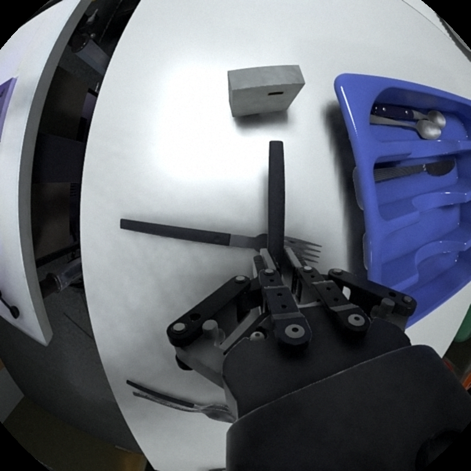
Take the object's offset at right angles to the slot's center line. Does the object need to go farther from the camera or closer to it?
Farther from the camera, by 8 mm.
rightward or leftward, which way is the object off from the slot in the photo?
leftward
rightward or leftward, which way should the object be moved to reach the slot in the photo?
rightward
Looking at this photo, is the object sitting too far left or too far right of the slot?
It's sitting too far left.
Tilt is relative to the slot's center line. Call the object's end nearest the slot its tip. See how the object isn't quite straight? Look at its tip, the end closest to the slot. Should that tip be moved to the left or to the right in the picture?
Left
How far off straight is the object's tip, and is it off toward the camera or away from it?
7°, toward the camera
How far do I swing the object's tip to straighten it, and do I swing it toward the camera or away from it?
7°, away from the camera
